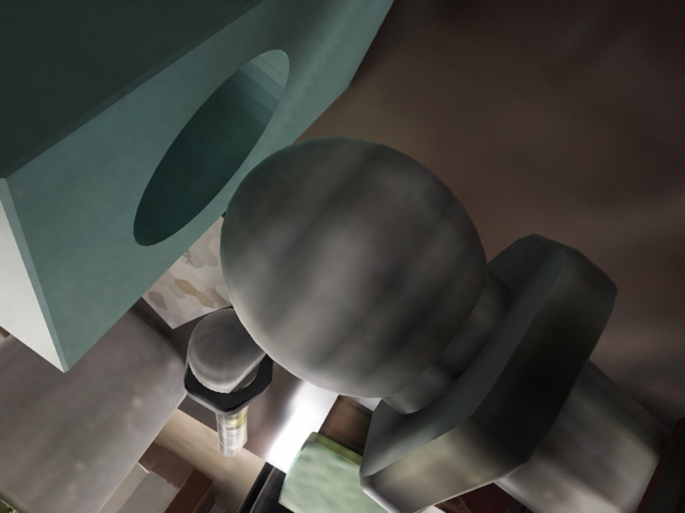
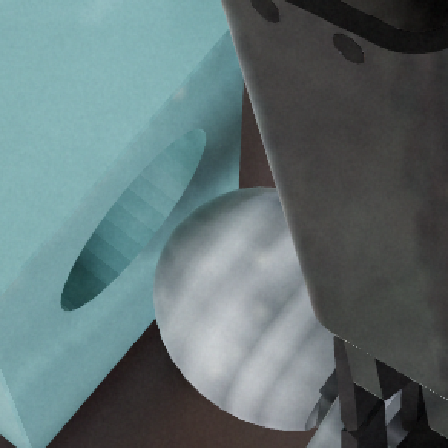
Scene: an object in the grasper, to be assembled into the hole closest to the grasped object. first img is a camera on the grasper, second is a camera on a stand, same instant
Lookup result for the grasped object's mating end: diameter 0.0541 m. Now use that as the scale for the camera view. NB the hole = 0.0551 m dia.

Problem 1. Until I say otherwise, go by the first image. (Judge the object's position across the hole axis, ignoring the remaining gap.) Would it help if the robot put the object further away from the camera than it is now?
Yes
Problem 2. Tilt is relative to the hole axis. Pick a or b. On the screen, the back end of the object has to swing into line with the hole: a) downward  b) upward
b
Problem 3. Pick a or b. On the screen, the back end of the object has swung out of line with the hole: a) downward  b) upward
a
